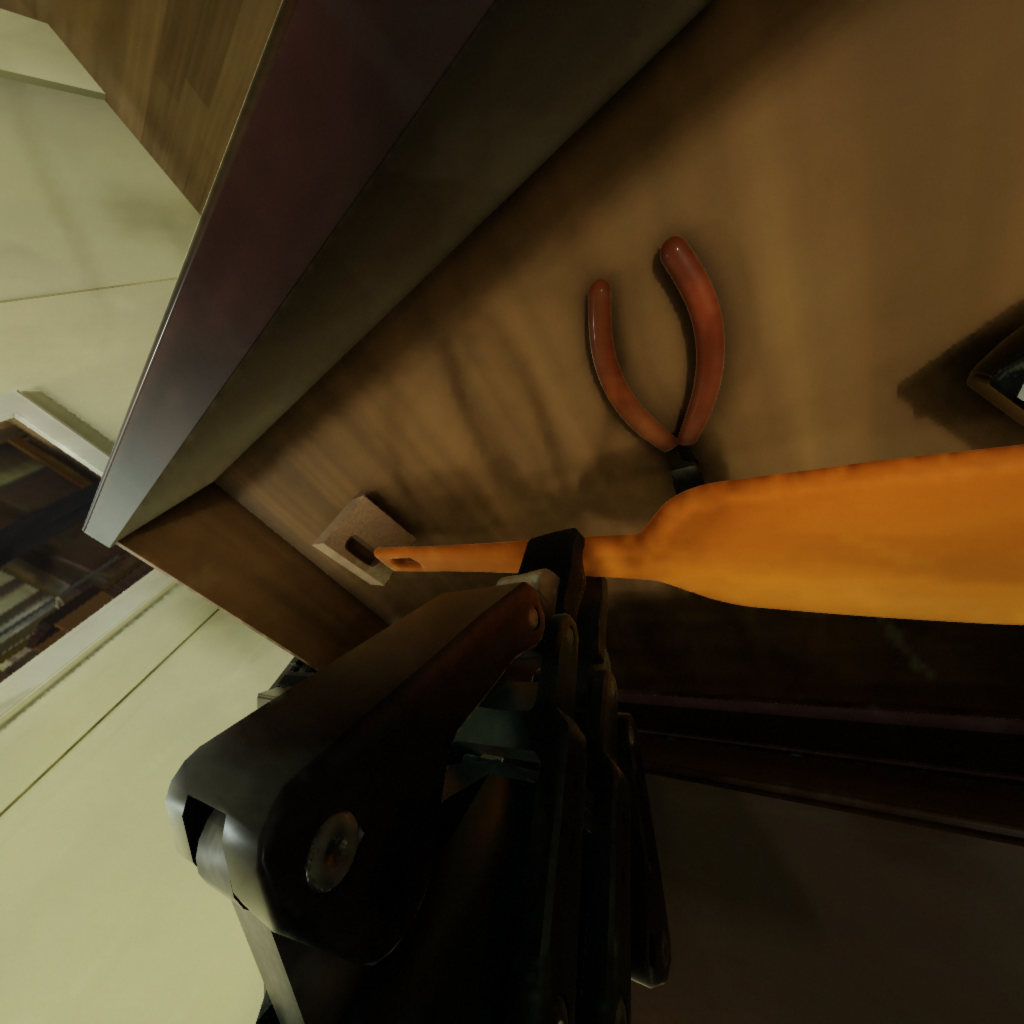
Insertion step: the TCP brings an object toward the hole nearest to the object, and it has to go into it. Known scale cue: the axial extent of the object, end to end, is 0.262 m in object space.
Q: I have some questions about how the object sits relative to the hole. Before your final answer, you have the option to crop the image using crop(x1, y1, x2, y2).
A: crop(310, 500, 480, 670)
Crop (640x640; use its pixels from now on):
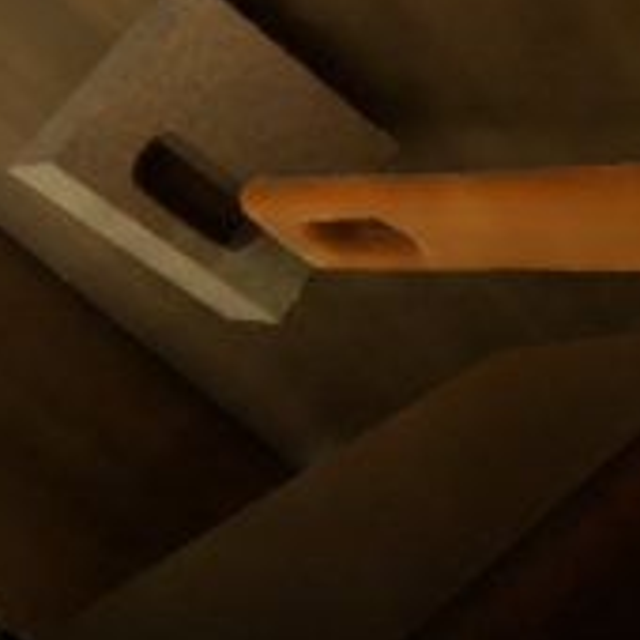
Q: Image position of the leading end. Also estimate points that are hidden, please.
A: (284, 225)
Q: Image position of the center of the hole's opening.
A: (202, 193)
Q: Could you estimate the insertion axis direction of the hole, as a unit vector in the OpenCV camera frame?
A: [-0.72, 0.11, 0.68]
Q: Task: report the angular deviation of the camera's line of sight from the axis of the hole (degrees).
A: 22°
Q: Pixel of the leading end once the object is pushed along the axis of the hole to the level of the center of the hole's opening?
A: (223, 227)
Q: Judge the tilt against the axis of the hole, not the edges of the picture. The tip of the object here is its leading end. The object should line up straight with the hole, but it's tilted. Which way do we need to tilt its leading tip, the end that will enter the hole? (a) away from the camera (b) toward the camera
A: a
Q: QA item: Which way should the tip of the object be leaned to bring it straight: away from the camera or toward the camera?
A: The tip should be leaned 4° away from the camera.
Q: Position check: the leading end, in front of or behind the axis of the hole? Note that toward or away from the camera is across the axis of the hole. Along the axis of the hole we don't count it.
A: behind
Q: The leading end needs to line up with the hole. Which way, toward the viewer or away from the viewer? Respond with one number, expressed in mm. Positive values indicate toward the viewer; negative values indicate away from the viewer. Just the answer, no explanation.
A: 4
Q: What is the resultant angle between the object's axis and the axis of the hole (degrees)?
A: 4°
